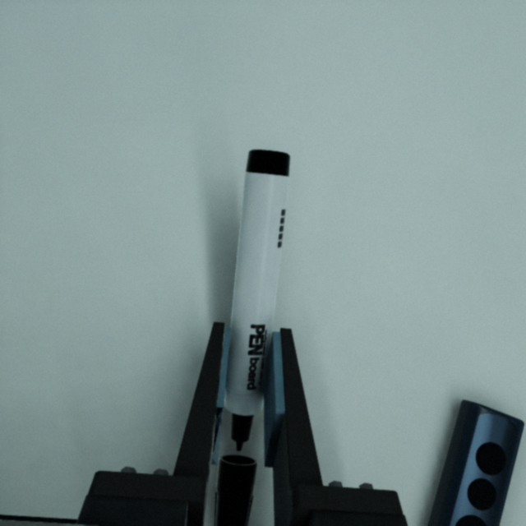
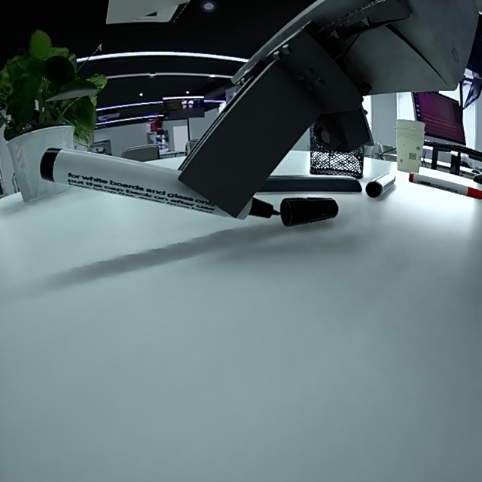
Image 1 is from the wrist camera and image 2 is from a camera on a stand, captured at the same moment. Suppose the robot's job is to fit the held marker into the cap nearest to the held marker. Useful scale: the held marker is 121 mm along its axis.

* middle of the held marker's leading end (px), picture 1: (238, 449)
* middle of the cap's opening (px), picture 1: (238, 459)
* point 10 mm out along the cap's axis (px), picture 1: (241, 434)
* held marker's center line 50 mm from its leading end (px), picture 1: (250, 335)
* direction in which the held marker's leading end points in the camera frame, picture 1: [-0.10, 0.98, 0.18]
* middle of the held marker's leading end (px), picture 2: (279, 213)
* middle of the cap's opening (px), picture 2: (285, 212)
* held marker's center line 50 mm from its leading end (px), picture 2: (186, 190)
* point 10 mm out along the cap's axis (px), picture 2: (268, 214)
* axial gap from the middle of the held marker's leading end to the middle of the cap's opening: 4 mm
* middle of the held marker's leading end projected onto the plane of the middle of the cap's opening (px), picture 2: (285, 213)
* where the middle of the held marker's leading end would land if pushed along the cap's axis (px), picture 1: (237, 459)
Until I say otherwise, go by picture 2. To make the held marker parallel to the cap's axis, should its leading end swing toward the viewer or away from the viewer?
toward
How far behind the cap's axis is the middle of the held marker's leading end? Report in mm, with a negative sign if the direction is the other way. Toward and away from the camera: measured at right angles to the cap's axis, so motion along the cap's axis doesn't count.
0
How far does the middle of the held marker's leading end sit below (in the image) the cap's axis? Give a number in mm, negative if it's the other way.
0
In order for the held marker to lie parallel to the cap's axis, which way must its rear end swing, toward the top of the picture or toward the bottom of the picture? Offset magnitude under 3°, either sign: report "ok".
down
